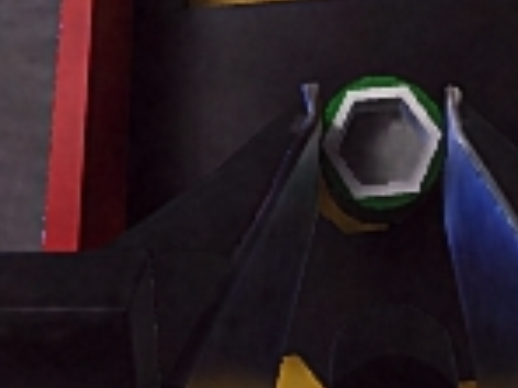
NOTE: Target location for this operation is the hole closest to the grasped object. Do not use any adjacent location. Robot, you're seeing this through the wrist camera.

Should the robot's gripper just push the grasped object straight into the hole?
Not yet. Swing the grasped object's top 5° toward the bottom of the picture, pivoting on its bottom. Move the grasped object 3.0 mm to the left. Then push it straight in.
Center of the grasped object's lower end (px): [378, 164]
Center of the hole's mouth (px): [364, 167]
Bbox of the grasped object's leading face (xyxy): [323, 109, 434, 224]
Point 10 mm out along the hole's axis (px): [363, 163]
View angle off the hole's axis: 5°
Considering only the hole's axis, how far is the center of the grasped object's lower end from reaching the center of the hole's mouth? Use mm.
Can't tell exactly from nearly end-on: roughly 0 to 12 mm. A look from the side would help.
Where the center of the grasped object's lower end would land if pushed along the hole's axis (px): [378, 167]
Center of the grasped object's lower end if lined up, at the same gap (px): [363, 164]
